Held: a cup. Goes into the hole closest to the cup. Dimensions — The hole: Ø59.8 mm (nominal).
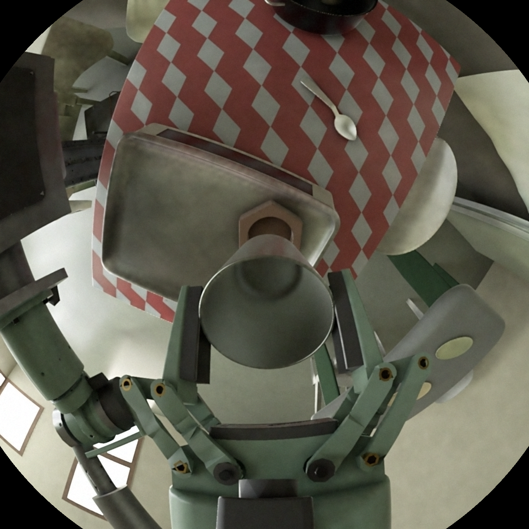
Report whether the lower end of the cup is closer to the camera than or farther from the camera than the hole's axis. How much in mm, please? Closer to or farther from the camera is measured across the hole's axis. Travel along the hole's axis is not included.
20.4 mm closer

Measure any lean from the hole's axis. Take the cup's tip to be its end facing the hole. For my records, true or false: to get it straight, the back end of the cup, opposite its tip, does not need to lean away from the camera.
False
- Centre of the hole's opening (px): (270, 238)
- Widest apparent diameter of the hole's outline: 46 px
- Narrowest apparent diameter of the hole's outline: 43 px
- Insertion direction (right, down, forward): [0.00, -0.47, 0.88]
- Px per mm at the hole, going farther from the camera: 0.7
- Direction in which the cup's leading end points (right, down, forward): [0.03, -0.34, 0.94]
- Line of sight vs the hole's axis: 21.7 degrees
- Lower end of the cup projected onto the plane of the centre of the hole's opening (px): (266, 223)
